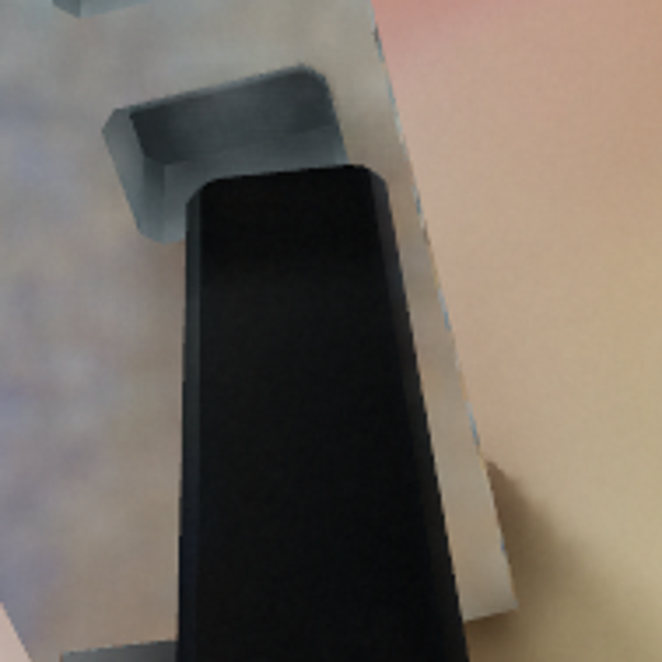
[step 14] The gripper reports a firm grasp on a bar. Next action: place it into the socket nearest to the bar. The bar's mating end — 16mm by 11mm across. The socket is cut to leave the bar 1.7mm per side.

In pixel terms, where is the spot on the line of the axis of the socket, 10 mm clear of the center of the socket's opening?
[233, 223]
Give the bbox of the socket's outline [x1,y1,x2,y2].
[94, 59, 358, 249]
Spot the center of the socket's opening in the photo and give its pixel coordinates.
[230, 157]
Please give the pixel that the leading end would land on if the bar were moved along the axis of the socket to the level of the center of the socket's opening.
[286, 172]
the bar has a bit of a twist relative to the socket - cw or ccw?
cw
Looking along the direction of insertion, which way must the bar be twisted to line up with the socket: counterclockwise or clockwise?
counterclockwise
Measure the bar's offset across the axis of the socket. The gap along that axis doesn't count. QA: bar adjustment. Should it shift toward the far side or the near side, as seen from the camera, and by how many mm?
Near side, 2 mm
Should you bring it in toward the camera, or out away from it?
In toward the camera
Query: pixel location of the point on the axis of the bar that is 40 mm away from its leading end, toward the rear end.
[320, 606]
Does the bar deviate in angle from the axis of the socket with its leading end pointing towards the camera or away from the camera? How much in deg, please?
towards, 1°
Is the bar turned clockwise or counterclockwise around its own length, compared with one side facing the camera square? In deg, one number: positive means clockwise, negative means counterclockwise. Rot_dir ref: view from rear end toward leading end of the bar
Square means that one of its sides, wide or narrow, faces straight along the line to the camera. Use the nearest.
-2
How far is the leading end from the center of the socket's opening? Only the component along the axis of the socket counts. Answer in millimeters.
7 mm
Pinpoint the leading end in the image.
[290, 216]
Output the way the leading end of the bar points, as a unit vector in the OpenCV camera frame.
[-0.11, -0.54, 0.84]
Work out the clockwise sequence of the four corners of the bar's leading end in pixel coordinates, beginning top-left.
[190, 171], [377, 152], [385, 259], [206, 278]
